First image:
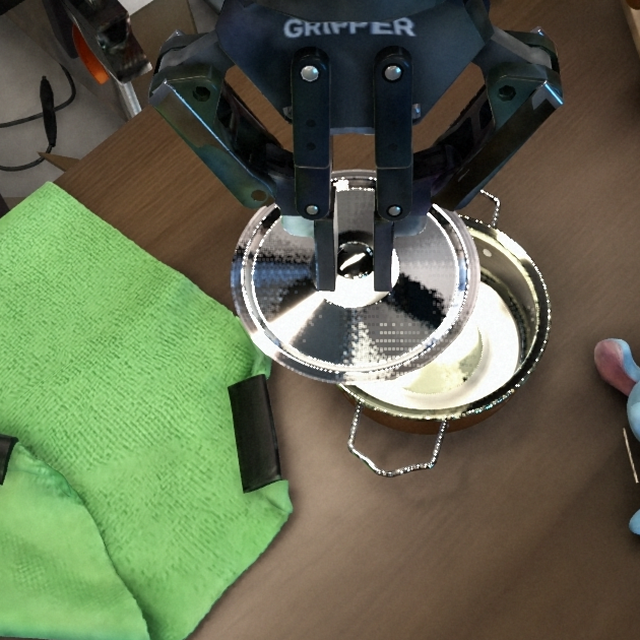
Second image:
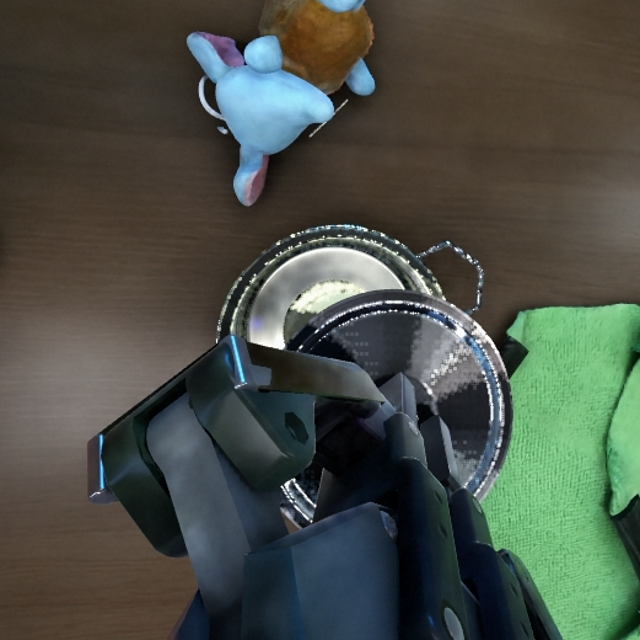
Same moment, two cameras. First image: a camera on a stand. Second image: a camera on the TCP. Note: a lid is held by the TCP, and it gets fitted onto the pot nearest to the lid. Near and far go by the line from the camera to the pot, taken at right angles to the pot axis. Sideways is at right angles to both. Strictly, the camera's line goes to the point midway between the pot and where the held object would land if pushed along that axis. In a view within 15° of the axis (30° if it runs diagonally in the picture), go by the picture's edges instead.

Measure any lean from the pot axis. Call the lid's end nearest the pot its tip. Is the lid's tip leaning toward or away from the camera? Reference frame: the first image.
It's leaning away from the camera.
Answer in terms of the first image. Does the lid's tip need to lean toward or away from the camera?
It needs to lean toward the camera.
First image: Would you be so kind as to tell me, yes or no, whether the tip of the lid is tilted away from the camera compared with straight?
Yes
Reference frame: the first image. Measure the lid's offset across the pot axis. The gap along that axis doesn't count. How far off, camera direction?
3.2 mm too far from the camera.
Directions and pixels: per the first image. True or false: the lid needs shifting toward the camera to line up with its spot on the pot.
True
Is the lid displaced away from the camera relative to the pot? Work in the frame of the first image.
Yes
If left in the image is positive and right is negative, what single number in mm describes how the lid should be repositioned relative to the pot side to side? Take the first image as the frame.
-29.1 mm
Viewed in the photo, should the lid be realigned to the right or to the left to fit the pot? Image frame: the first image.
Right
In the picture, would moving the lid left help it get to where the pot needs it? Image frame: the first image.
No
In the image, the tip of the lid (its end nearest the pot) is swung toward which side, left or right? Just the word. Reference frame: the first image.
left
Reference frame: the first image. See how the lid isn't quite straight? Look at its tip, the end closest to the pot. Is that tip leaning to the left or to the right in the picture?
Left
